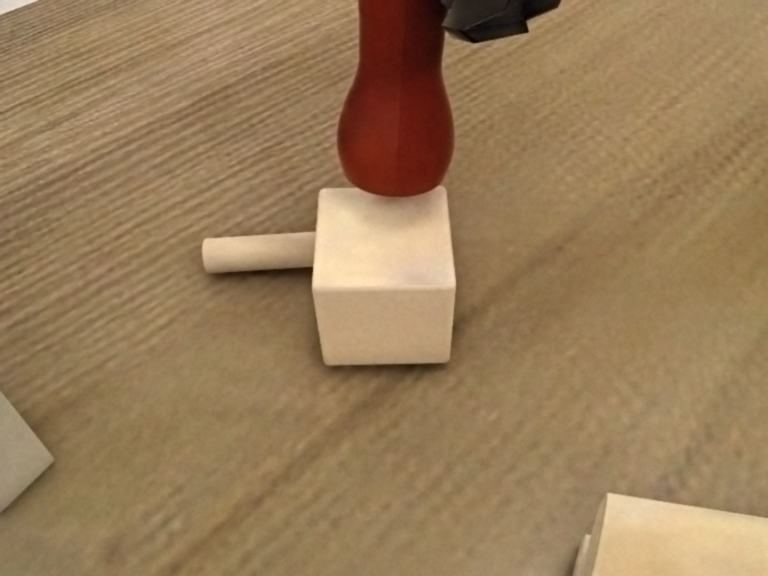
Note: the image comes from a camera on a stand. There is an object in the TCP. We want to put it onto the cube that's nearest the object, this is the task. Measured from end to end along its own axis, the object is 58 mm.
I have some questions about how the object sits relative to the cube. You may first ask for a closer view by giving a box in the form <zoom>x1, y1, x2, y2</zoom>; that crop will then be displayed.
<zoom>210, 0, 620, 410</zoom>
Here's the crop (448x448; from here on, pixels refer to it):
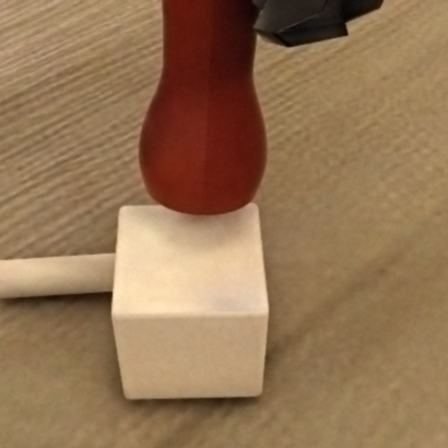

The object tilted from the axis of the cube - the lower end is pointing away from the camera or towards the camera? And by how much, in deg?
towards, 7.1°

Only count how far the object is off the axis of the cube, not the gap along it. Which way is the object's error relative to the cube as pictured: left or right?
Right

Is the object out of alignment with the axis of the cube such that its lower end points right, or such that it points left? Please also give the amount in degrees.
left, 3.8°

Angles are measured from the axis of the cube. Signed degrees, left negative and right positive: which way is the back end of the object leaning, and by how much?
+3.8°

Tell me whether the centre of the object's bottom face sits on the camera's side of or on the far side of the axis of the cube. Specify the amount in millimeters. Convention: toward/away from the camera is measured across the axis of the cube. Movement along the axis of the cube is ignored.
far side, 11.8 mm
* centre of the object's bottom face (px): x=201, y=185
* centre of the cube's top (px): x=189, y=251
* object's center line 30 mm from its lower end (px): x=210, y=34
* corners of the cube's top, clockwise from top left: x=118, y=203, x=258, y=199, x=269, y=307, x=110, y=311
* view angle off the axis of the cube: 46.2°
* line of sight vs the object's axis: 58.3°
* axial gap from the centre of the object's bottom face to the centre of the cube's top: 6.6 mm
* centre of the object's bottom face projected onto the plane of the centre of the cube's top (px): x=201, y=211
